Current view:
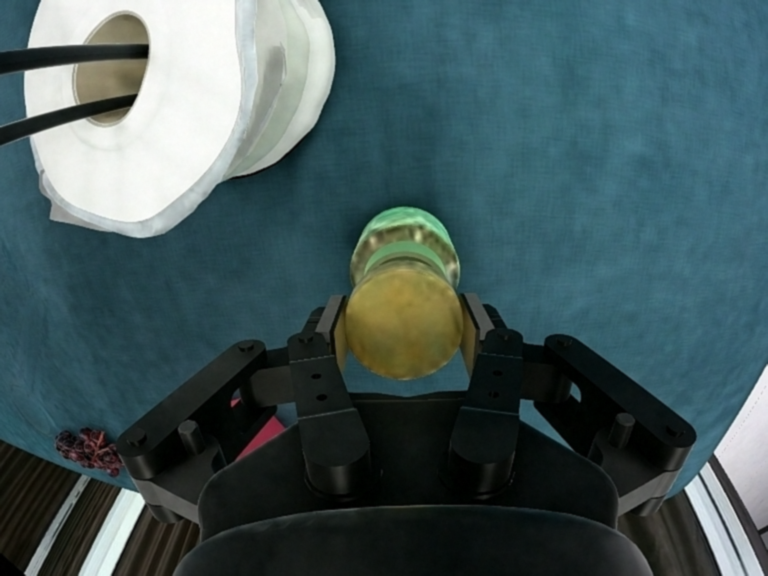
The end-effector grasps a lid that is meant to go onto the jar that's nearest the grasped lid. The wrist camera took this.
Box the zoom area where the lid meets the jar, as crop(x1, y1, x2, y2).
crop(320, 170, 510, 360)
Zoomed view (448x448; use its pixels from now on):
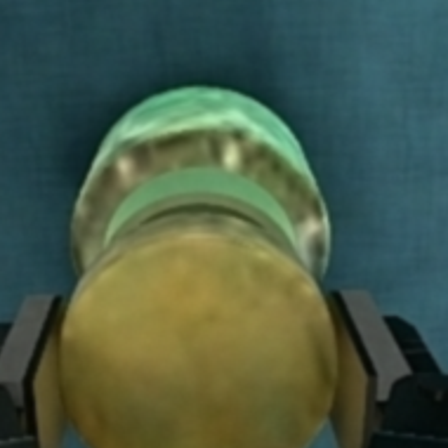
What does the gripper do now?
Swing the lid's rear end 10.4 deg further from the camera, pivoting on its leading end. Shift the lid 3.5 mm further from the camera. Then slide it straight on.
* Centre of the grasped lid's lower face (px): (197, 340)
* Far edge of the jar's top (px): (199, 371)
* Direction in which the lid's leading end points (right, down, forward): [0.04, -0.31, 0.95]
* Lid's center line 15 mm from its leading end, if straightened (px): (196, 389)
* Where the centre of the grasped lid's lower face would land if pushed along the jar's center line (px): (197, 271)
